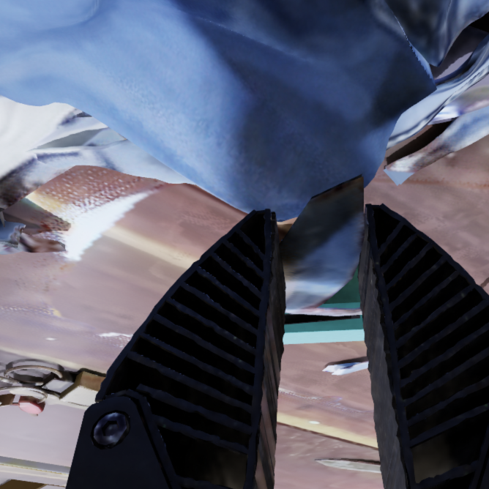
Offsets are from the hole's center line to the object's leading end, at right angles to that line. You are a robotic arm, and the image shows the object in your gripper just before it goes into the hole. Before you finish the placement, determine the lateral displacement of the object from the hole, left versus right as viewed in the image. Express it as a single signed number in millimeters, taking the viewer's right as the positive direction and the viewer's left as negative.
+18.2 mm
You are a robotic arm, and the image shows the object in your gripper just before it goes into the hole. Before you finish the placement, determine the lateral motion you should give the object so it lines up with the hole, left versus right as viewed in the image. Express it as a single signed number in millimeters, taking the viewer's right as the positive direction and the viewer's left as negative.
-18.2 mm
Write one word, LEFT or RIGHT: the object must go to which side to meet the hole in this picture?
LEFT
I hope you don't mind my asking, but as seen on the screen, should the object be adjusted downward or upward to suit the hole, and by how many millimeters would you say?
Upward, 6.1 mm
